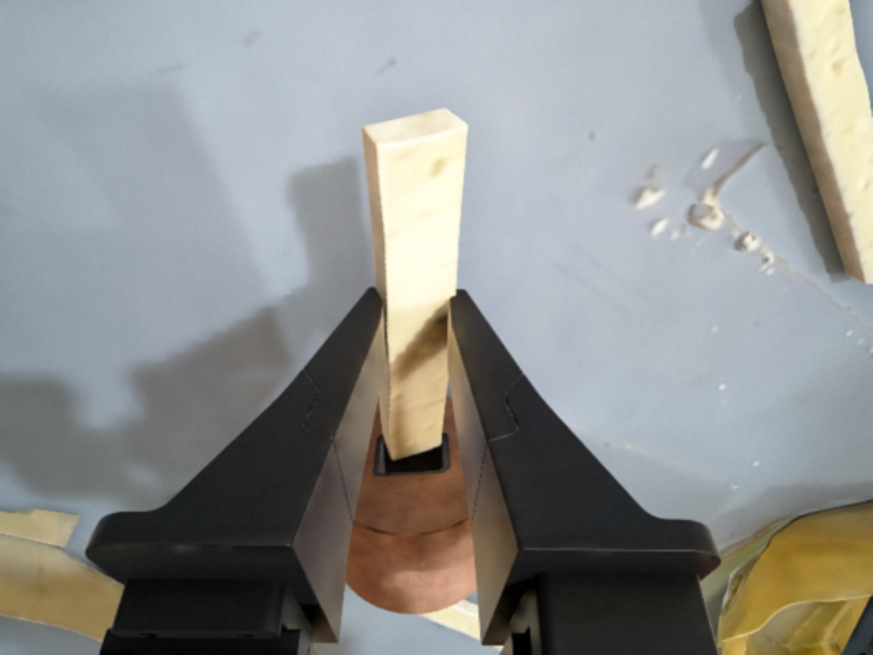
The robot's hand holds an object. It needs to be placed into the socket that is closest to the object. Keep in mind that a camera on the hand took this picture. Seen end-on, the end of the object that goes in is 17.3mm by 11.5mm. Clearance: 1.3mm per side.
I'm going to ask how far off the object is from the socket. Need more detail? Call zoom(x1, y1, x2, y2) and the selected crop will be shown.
zoom(260, 210, 590, 540)
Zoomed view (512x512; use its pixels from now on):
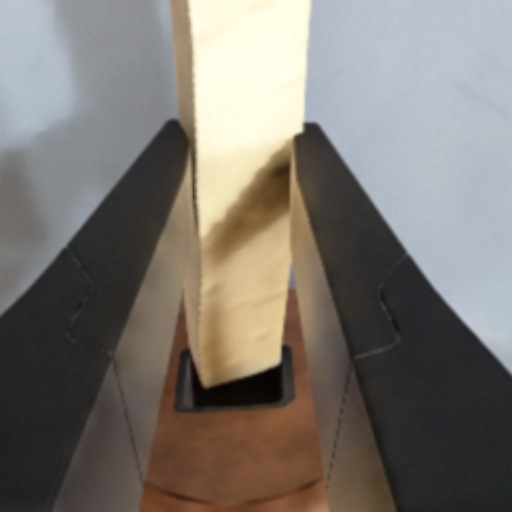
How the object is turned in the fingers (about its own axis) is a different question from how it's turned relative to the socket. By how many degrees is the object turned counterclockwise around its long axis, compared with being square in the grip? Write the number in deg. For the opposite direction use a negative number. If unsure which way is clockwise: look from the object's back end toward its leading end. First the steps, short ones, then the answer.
Across its leading end, its midline runs from (194, 368) to (271, 345)
Square in the fingers, that would run from (193, 356) to (274, 357)
So it's rolled about 21° counterclockwise
=> 21
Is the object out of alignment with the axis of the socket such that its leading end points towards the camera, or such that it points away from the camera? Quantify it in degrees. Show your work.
If it were straight, the object would be seen about 43° from end-on
It's seen about 35° from end-on
Its back end leans 43 - 35 = 8° towards the camera, so its leading end points away from the camera
=> 8 deg away
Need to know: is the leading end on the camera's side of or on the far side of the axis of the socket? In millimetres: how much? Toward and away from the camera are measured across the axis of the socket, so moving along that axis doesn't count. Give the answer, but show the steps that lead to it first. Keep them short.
Leading end at (233, 356), socket at (234, 377)
Gap along the axis ≈ 5.0 mm
Pushed straight in, it lands at (234, 374)
Its miss has a component of 3.2 px away from the camera
Scale that way ≈ 3.87 px/mm
Offset = 3.2 / 3.87 = 0.8 mm
=> 0.8 mm to the far side
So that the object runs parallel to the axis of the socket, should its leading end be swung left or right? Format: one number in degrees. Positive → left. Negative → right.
-1
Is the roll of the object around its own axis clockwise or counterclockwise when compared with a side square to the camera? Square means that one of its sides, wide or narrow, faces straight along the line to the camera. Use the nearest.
Counterclockwise
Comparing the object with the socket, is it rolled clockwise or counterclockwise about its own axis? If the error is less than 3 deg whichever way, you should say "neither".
Counterclockwise
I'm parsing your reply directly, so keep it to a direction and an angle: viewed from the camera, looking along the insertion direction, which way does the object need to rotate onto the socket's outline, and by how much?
clockwise 18°
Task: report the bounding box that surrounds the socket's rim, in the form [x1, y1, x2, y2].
[183, 349, 286, 407]
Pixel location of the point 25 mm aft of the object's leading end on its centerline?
(233, 274)
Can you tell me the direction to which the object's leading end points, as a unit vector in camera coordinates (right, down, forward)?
[-0.03, 0.71, 0.70]
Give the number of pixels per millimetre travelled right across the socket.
5.1
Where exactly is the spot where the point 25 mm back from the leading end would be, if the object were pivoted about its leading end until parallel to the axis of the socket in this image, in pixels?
(228, 259)
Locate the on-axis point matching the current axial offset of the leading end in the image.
(233, 360)
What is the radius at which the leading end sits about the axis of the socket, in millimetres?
0.8
